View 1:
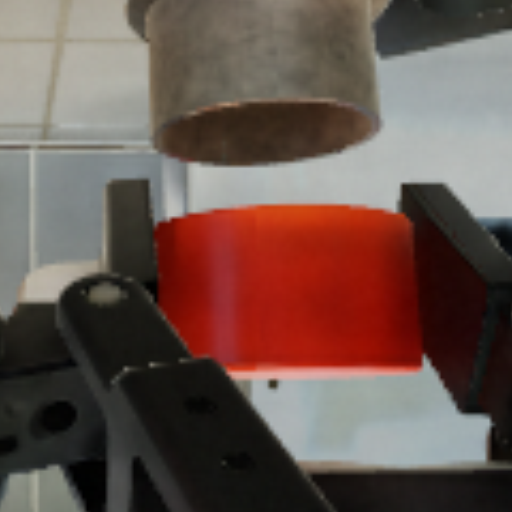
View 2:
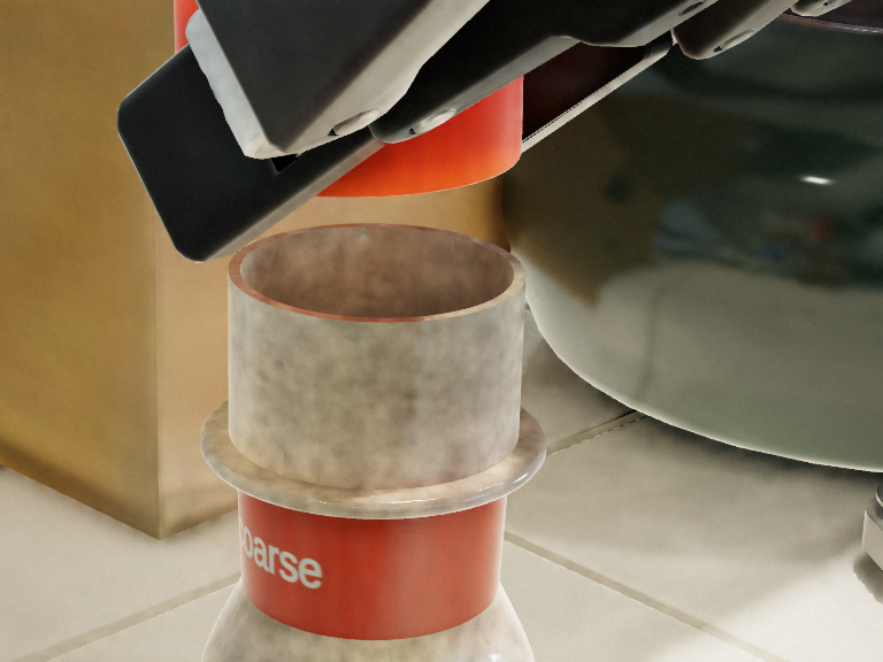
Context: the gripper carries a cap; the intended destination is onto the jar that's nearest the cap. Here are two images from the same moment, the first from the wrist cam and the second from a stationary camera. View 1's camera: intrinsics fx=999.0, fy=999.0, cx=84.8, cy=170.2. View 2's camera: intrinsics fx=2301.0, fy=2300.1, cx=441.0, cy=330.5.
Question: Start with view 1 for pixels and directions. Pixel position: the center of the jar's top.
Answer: [264, 135]

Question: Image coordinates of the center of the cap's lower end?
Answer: [275, 229]

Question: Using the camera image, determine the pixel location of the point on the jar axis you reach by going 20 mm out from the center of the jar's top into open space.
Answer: [272, 254]

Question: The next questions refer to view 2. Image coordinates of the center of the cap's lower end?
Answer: [350, 152]

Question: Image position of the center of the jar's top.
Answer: [377, 269]

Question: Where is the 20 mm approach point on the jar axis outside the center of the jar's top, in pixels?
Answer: [380, 116]

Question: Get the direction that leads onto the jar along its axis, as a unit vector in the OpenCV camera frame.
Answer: [-0.03, 0.93, 0.36]

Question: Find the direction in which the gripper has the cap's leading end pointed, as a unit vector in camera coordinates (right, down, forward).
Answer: [-0.01, 0.94, 0.33]

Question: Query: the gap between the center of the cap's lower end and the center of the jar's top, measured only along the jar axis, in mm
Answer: 15.0 mm

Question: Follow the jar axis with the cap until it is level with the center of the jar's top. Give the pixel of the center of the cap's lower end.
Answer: [348, 266]

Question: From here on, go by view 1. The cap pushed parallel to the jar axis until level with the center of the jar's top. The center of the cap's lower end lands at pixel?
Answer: [269, 142]

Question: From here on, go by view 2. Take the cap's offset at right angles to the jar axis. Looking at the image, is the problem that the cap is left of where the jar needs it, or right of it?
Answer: It's left of it.

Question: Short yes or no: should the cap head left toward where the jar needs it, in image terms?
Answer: No

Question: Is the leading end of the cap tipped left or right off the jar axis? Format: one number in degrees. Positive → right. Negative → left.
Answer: 1

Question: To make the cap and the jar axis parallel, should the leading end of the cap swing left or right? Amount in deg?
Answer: left, 1°

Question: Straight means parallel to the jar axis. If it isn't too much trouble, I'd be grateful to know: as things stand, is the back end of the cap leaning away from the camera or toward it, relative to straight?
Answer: Away
